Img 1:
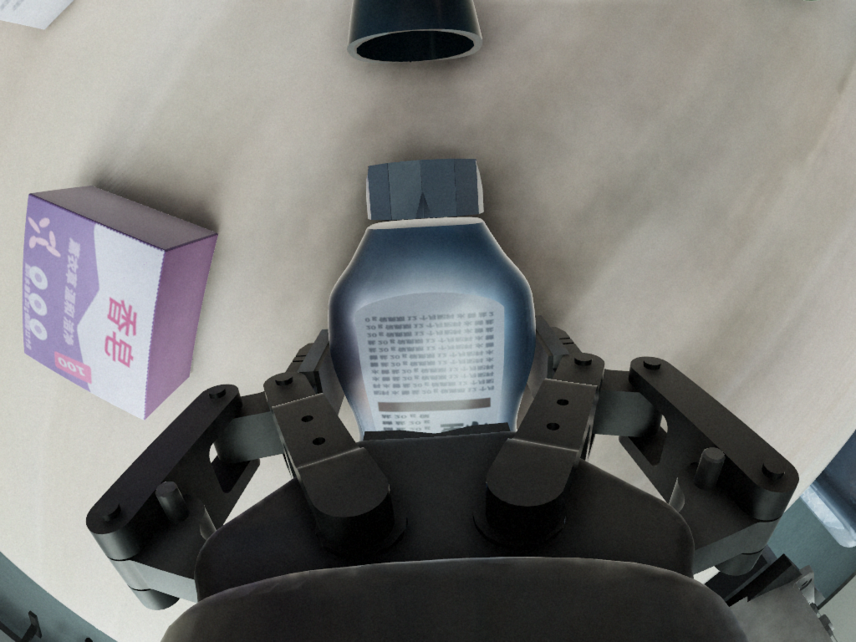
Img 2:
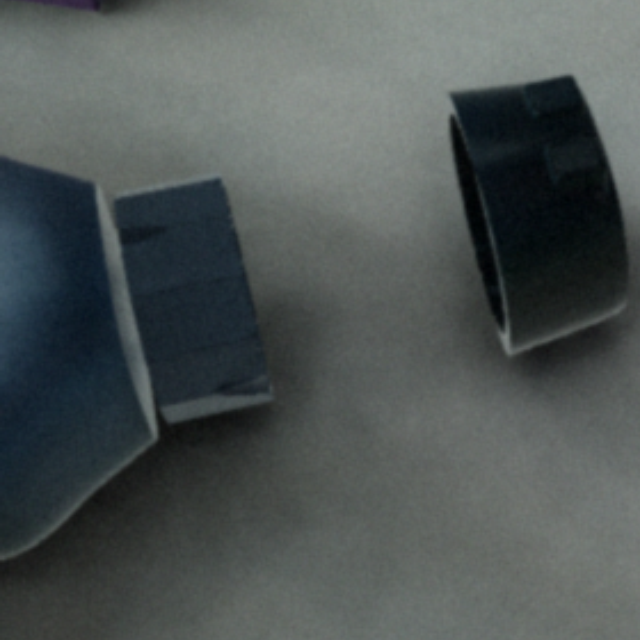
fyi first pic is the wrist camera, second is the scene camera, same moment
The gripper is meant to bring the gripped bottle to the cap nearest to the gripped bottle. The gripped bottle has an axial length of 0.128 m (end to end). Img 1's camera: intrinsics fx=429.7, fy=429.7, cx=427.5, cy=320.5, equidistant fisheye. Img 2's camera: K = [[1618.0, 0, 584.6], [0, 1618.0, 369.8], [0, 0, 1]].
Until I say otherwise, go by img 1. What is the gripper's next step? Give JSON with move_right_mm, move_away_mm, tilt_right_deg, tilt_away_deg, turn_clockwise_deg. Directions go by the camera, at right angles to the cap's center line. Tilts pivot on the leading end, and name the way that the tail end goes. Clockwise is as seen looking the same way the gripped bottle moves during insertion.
{"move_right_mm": -0.1, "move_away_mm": -2.0, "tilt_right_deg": 0, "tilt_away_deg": 3, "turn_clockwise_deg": 0}
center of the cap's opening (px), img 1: (415, 47)
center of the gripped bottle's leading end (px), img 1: (422, 162)
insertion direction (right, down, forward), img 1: [-0.06, -0.93, -0.35]
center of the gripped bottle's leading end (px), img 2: (248, 286)
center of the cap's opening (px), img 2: (477, 224)
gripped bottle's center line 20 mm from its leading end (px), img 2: (114, 313)
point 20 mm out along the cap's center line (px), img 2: (349, 254)
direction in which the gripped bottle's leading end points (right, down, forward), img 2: [0.96, -0.21, 0.18]
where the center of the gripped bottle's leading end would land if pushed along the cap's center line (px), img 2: (478, 232)
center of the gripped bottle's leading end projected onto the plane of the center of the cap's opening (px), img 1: (415, 49)

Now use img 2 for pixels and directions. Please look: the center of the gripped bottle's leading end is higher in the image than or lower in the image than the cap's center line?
lower

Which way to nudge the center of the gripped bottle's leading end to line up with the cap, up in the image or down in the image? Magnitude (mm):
1.2 mm up
